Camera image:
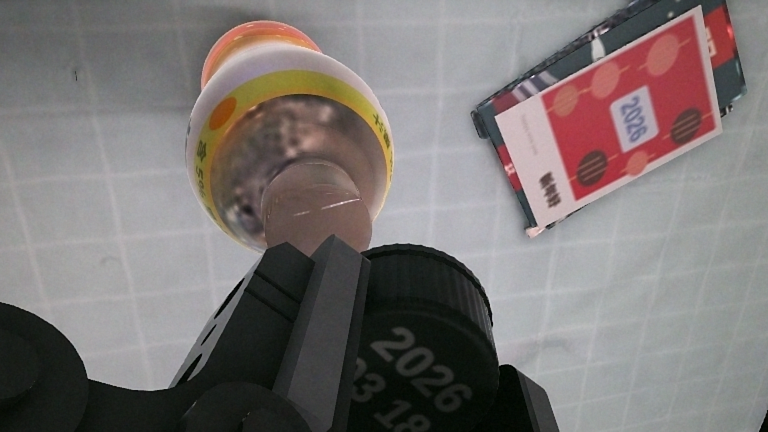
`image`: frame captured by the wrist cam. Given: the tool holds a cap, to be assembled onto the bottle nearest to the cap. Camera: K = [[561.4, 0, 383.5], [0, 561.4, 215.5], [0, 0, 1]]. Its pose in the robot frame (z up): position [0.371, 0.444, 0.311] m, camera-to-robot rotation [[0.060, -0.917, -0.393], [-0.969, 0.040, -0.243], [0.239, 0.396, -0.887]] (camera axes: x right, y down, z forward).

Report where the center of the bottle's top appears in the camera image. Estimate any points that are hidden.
(320, 233)
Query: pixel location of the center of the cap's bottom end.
(403, 320)
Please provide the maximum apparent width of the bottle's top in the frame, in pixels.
107 px
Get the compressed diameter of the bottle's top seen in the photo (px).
95 px
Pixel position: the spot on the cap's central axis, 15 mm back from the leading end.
(402, 377)
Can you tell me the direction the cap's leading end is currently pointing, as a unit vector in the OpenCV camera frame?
[0.04, -0.41, 0.91]
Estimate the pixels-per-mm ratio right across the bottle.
4.3
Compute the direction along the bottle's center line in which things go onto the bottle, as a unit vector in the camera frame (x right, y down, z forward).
[-0.24, -0.40, 0.89]
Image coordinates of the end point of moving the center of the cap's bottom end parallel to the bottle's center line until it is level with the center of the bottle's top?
(359, 228)
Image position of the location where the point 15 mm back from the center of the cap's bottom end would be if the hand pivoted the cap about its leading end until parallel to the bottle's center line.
(429, 375)
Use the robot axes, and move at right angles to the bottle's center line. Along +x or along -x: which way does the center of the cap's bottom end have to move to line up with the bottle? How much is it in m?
-x, 0.0010 m
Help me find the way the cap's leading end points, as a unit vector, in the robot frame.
[0.01, -0.27, -0.96]
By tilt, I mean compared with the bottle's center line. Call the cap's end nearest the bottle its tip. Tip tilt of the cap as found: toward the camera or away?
As found, the tip is tilted 5° away from the camera.
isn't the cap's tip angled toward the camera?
no
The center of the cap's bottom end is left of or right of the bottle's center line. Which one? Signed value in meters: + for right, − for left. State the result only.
0.0089
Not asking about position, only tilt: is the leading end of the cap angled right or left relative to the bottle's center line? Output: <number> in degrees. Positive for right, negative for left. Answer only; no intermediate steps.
15
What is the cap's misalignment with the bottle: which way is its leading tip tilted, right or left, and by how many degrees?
Right, 15 degrees
